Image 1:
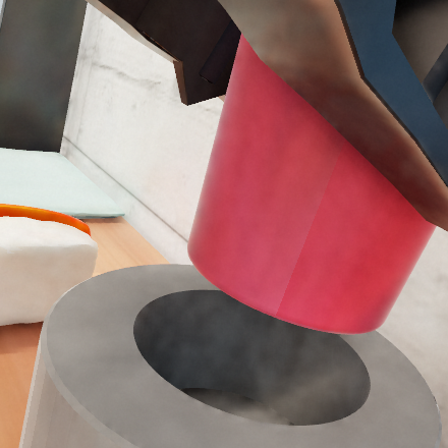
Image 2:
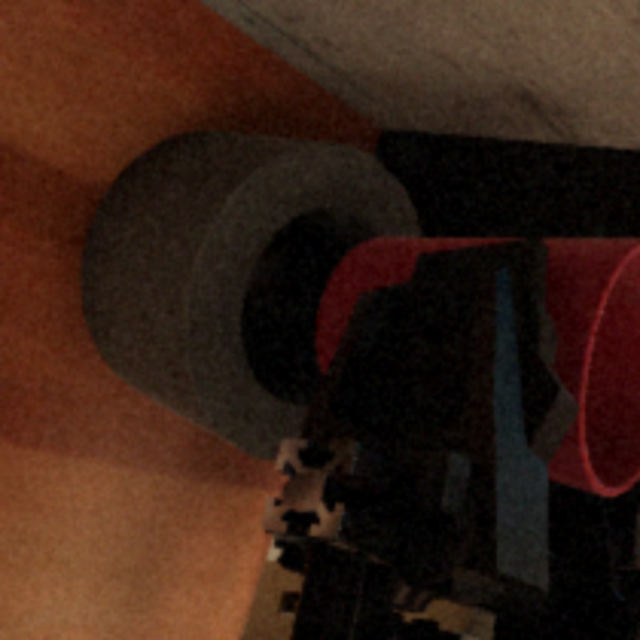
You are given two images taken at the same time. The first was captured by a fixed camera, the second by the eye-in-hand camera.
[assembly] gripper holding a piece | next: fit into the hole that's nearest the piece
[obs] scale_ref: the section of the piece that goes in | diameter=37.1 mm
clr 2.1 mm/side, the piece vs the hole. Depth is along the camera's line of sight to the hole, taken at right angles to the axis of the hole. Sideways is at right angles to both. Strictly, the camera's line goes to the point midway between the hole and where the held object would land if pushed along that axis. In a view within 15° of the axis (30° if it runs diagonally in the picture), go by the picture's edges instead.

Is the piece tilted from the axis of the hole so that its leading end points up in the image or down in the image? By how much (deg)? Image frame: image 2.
4° down

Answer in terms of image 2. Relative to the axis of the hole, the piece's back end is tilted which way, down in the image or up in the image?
Up

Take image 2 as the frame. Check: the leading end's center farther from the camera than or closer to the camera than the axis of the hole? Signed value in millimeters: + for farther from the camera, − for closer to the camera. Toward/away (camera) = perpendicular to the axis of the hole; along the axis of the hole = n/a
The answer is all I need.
1.9

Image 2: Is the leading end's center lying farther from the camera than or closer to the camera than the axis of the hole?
Farther
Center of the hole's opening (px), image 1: (257, 344)
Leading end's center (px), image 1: (286, 283)
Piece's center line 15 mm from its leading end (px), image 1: (319, 198)
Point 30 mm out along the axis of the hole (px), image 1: (310, 180)
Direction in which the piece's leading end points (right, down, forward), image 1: [-0.36, 0.91, 0.22]
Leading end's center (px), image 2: (374, 323)
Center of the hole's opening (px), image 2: (322, 307)
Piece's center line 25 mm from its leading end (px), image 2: (482, 343)
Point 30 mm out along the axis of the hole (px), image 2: (437, 341)
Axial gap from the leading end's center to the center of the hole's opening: 12.8 mm
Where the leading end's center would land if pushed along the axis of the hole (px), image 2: (328, 309)
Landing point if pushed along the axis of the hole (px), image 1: (264, 350)

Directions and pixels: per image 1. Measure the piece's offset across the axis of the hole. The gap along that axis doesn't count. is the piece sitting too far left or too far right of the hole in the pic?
too far right

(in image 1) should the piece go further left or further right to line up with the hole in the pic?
further left

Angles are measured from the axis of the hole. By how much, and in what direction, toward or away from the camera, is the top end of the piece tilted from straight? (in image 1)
2° away from the camera
